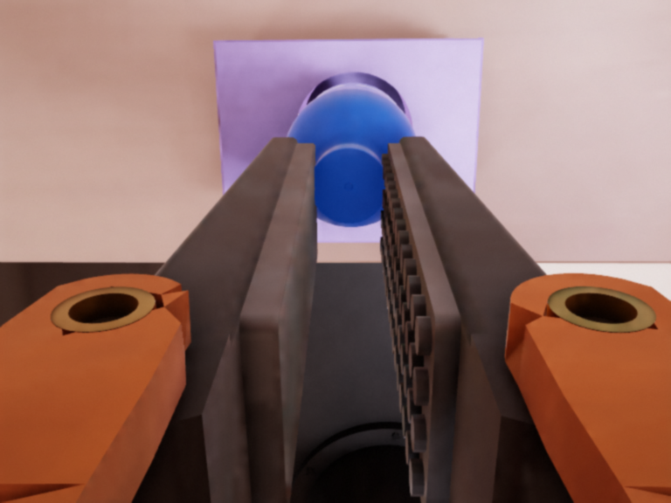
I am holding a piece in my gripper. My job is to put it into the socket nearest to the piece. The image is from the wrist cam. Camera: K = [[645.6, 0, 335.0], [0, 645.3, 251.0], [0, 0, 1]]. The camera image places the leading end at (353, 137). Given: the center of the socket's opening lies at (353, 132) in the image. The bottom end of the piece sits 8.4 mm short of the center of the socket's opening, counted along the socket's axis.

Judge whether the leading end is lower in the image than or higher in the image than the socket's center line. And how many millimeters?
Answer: 0.1 mm higher
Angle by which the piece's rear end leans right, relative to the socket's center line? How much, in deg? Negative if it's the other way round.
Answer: 0
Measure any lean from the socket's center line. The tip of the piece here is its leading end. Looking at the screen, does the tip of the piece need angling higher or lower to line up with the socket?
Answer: Lower
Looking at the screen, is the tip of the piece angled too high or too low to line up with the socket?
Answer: Too high
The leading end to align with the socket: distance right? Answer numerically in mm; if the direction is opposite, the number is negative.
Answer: +0.1
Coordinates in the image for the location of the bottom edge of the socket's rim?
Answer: (353, 190)
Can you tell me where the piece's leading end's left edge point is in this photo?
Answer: (299, 136)
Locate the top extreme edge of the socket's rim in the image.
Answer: (354, 71)
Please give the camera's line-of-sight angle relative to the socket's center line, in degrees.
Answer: 7
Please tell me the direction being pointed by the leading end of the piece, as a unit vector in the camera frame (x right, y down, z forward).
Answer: [0.04, -0.36, 0.93]
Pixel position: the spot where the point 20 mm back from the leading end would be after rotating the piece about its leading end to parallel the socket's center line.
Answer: (352, 151)
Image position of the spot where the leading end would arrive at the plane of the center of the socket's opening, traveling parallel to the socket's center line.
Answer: (353, 132)
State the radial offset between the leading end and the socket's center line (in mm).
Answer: 0.1
